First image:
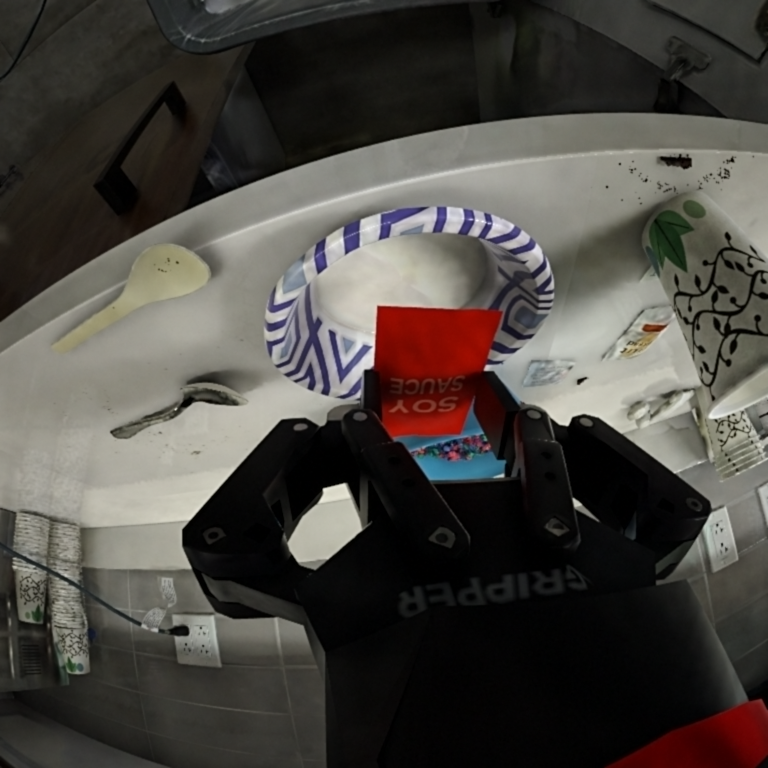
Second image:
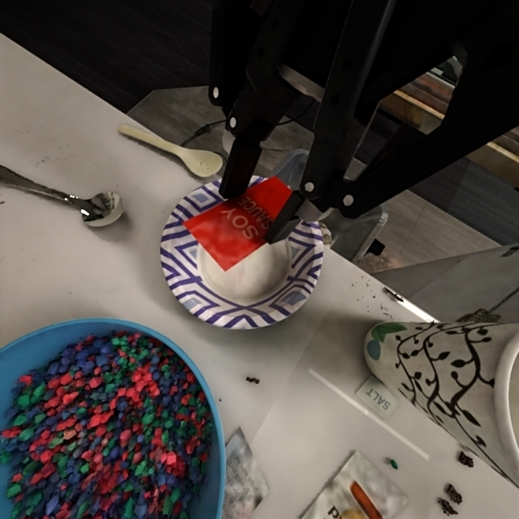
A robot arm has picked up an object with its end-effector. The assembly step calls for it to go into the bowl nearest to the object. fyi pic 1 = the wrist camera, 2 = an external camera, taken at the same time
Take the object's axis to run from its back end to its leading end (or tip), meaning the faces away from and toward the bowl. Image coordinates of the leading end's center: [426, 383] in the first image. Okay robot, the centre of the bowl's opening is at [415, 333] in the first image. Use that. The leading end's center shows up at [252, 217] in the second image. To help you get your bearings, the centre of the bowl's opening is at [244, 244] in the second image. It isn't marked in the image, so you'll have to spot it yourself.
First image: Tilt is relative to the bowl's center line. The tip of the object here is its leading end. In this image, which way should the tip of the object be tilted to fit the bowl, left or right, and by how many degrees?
Left, 4 degrees
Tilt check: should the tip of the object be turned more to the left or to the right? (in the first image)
left
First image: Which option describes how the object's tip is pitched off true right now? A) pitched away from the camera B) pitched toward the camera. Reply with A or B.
A
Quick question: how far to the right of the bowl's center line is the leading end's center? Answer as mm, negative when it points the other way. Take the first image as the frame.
-0.2
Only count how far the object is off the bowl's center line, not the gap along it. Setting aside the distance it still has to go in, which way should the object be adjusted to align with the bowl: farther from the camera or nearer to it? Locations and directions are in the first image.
Farther
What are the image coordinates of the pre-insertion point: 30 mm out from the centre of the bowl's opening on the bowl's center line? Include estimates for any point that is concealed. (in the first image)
[428, 385]
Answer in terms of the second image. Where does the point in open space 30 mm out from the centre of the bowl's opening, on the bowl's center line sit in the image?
[243, 231]
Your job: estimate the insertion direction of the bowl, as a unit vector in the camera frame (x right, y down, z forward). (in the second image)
[-0.05, 0.23, 0.97]
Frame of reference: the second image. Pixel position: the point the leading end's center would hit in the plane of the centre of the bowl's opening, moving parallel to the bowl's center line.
[252, 234]
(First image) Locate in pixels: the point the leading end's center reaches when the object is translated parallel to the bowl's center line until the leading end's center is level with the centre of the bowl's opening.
[412, 320]
